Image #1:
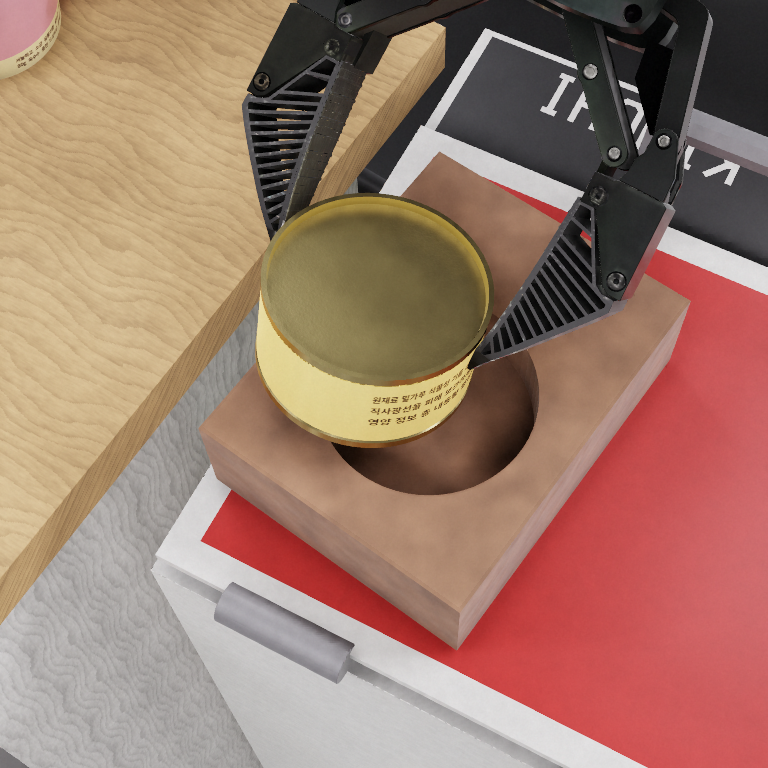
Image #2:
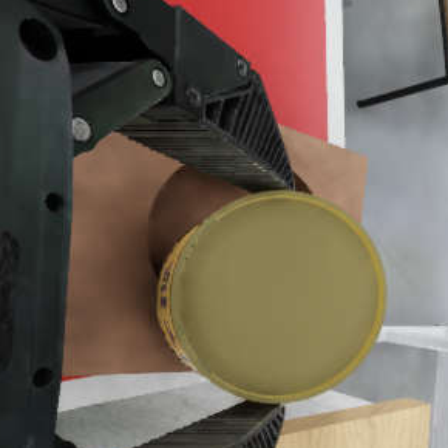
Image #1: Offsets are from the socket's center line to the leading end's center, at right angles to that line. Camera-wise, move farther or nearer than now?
Nearer
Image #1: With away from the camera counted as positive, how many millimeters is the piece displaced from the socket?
11.3 mm
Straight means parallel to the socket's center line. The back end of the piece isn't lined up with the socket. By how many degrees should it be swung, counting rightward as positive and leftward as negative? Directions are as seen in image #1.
-9°
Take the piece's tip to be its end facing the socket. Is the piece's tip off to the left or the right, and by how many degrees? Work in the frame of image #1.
The left, 9°
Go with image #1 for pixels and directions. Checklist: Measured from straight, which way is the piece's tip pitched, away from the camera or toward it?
The tip is pitched 7° toward the camera.
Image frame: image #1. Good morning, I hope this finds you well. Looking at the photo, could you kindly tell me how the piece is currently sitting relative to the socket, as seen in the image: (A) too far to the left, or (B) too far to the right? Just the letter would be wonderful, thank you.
A
